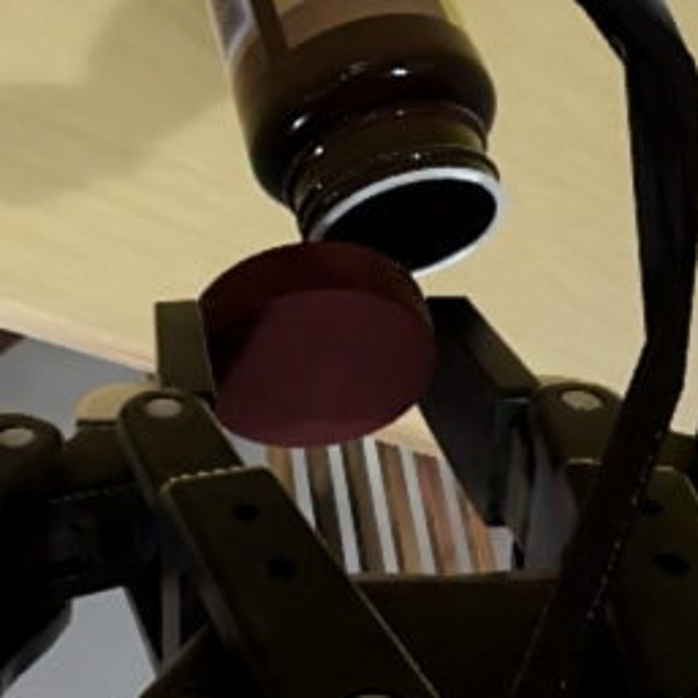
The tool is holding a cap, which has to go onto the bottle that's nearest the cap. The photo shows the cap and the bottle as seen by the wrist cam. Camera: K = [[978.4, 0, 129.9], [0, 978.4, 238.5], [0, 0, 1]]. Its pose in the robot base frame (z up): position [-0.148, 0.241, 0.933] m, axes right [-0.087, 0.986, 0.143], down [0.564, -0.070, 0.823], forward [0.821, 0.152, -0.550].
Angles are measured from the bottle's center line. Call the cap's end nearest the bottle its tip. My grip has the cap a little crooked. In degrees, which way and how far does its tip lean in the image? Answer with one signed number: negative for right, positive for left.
-2°
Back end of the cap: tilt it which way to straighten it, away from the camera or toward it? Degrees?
Away from the camera, 17°
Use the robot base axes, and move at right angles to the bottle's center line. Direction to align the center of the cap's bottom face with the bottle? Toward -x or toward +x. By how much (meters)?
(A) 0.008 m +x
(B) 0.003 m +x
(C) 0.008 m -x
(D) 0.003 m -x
C
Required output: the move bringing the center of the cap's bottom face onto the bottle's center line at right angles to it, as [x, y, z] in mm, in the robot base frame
[-8.0, 20.1, 0.0]
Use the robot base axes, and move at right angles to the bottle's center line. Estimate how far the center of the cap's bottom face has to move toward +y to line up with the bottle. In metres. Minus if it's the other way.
+0.020
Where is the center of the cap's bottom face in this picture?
(305, 329)
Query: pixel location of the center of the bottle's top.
(407, 232)
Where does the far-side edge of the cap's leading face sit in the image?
(331, 400)
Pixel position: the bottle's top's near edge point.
(395, 179)
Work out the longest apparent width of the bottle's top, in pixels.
207 px
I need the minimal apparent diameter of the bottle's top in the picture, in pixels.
99 px
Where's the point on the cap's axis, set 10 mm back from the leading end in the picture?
(314, 373)
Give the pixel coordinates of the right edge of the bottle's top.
(508, 202)
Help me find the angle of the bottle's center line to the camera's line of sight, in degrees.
60°
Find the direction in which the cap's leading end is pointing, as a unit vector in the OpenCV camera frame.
[-0.01, -0.66, 0.75]
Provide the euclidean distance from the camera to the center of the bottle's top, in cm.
18.0 cm
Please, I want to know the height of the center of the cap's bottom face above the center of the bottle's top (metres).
0.013 m
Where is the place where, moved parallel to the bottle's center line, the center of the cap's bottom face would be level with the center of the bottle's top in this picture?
(287, 265)
